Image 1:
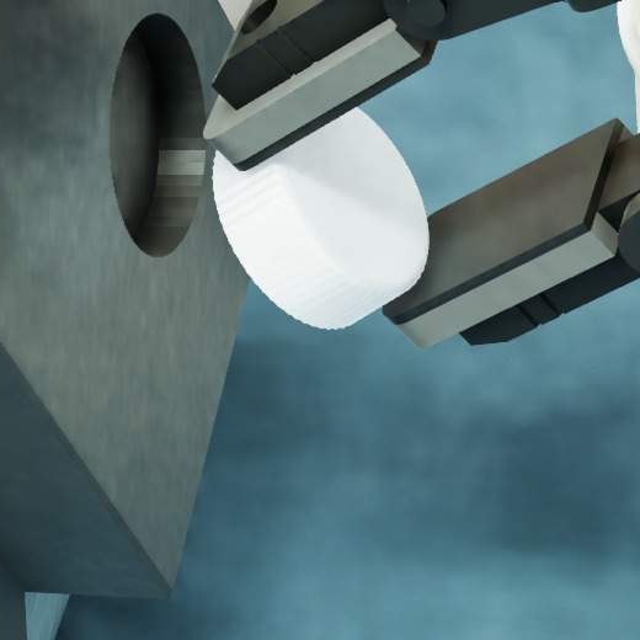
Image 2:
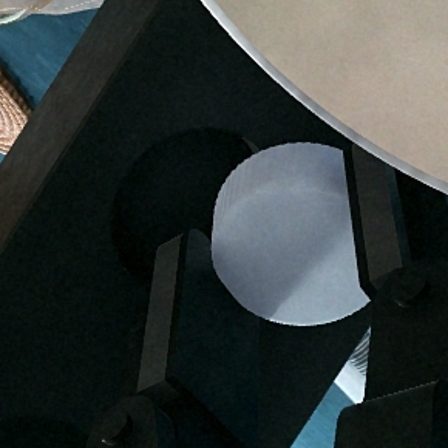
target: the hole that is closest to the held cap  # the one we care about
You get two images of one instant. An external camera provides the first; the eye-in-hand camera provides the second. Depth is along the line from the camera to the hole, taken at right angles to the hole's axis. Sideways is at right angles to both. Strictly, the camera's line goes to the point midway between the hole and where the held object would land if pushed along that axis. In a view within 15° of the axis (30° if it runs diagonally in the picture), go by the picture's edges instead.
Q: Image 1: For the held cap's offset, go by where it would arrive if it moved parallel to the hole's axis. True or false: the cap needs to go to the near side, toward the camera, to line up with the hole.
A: True
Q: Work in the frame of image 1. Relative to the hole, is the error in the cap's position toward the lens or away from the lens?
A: Away from the lens
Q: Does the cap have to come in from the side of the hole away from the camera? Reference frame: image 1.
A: Yes
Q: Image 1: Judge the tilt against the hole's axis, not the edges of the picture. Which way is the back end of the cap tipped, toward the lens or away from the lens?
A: Toward the lens
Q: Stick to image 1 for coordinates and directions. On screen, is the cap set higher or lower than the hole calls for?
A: lower
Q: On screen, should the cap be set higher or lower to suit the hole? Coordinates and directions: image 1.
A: higher
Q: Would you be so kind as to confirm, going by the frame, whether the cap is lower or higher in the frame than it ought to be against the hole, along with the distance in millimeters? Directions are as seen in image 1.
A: Lower, 12.5 mm
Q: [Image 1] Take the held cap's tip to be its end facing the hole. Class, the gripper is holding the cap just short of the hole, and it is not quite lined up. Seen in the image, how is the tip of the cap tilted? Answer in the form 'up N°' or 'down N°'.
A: down 26°
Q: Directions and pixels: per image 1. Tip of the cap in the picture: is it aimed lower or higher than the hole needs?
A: lower
